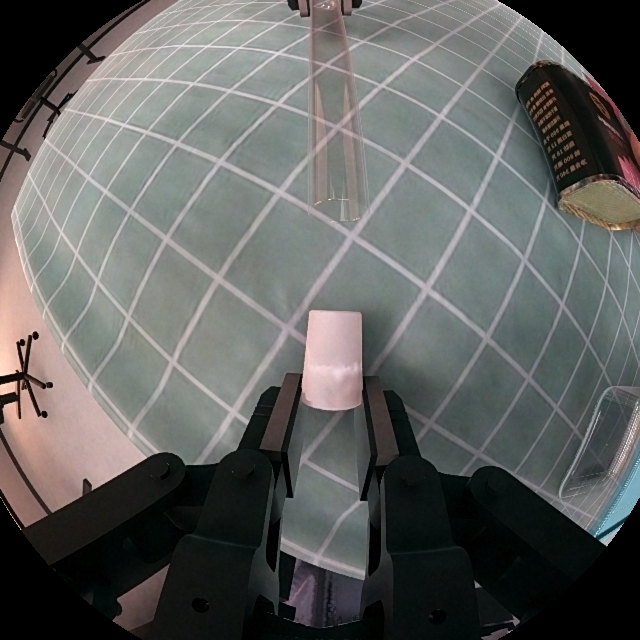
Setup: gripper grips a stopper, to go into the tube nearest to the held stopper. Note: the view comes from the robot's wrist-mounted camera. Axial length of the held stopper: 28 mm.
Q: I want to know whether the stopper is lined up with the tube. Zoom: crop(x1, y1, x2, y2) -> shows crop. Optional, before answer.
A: crop(210, 170, 490, 450)
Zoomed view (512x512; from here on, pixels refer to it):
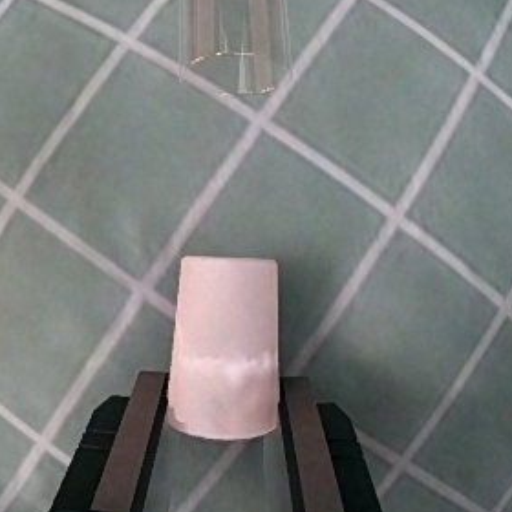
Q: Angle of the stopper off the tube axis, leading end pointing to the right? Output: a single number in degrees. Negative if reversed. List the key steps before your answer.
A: Leading end at (229, 258)
20 mm back along its center line: (224, 375)
If it were straight, that would be at (230, 375)
The difference has a component of 6.1 px to the left
At about 5.87 px/mm, that's 6.1 / 5.87 = 1.0 mm
Its tail end leans asin(1.0 / 20) = 3° that way, so its leading end points to the right
Final answer: +3
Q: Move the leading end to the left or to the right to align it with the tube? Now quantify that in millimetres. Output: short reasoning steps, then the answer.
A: Leading end at (229, 258), tube at (235, 78)
Gap along the axis ≈ 31.3 mm
Pushed straight in, it lands at (225, 79)
Its miss has a component of 10.5 px to the left
Scale that way ≈ 5.73 px/mm
Offset = 10.5 / 5.73 = 1.8 mm
Final answer: 1.8 mm right
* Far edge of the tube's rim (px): (235, 96)
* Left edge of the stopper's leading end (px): (181, 256)
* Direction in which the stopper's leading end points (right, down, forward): [0.04, -1.00, -0.02]
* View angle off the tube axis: 67 degrees
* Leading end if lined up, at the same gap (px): (240, 257)
